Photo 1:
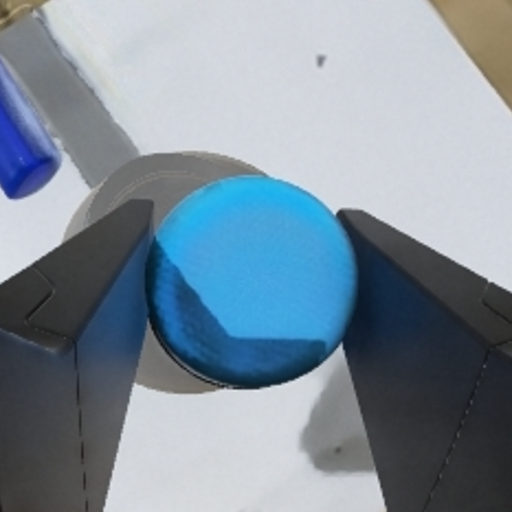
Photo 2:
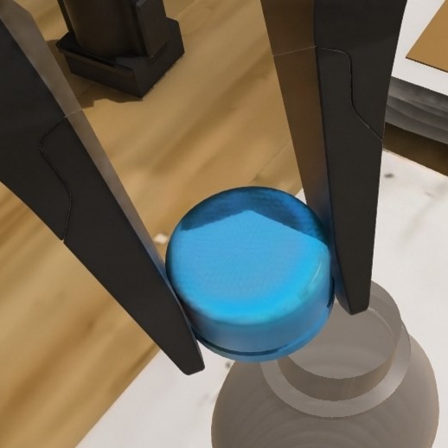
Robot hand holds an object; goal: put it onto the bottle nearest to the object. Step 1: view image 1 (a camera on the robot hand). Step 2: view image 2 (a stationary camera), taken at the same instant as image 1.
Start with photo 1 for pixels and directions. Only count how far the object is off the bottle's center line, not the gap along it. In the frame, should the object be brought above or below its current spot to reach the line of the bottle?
Above

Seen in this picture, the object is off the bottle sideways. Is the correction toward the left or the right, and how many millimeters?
Toward the left, 13.1 mm

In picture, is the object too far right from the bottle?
Yes

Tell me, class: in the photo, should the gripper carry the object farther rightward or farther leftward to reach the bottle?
It should carry it farther leftward.

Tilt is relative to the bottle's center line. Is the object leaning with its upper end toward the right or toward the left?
Its upper end is leaning toward the right.

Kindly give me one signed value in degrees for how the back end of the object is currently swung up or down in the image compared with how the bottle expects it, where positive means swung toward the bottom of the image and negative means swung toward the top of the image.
-3.3°

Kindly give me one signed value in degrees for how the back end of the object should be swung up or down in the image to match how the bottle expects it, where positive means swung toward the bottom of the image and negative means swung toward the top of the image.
+3.3°
